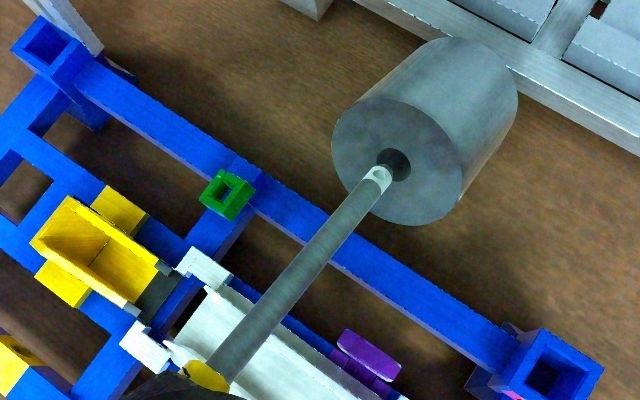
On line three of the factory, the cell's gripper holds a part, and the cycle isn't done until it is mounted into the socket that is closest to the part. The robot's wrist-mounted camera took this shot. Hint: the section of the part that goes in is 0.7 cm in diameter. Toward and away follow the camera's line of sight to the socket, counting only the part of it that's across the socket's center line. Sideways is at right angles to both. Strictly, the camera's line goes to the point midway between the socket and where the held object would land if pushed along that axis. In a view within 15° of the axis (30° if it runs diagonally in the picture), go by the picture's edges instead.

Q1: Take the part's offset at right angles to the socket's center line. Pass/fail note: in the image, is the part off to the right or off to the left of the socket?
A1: Off to the left
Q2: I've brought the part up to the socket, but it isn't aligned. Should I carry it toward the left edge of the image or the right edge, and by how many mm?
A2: The right edge, 0.6 mm
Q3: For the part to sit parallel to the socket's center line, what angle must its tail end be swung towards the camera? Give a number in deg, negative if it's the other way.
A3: 1
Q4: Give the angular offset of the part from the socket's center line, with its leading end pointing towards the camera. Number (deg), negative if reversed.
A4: 1
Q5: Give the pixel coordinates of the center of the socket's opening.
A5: (393, 165)
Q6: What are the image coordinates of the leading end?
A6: (385, 170)
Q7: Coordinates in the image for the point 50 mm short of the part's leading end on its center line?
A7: (298, 275)
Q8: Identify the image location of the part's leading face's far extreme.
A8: (380, 175)
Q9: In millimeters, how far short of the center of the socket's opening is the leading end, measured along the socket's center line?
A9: 4.1 mm
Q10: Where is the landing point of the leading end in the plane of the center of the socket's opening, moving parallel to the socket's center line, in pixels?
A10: (391, 163)
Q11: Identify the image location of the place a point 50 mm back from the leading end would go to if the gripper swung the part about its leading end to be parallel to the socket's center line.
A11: (294, 268)
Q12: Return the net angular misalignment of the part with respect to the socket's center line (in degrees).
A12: 2°
